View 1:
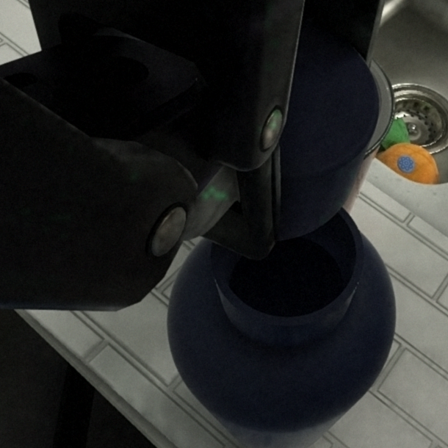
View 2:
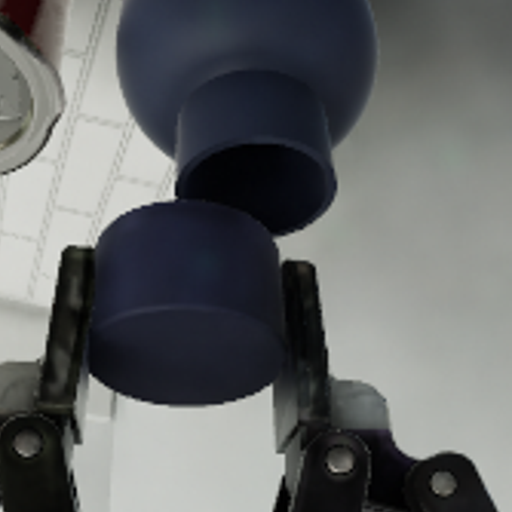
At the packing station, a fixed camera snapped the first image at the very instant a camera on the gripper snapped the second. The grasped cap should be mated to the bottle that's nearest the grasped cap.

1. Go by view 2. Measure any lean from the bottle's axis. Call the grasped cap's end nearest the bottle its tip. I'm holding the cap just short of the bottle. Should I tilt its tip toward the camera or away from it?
Toward the camera.
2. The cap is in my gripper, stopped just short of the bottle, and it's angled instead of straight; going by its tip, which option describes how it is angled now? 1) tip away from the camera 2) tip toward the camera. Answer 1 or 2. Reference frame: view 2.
1
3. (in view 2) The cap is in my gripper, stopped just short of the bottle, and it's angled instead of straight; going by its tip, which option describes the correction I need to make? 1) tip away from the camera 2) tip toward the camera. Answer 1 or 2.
2
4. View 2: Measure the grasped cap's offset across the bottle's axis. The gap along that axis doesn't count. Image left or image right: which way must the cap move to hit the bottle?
Image right
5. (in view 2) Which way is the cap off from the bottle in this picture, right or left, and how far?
Left, 16 mm
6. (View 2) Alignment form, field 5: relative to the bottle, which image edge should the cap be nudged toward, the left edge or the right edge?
Right edge
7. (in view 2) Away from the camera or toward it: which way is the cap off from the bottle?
away
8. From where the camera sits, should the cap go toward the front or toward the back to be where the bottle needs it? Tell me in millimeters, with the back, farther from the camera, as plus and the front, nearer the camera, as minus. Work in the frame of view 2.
-12 mm
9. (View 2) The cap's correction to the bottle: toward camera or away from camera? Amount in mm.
Toward camera, 12 mm.
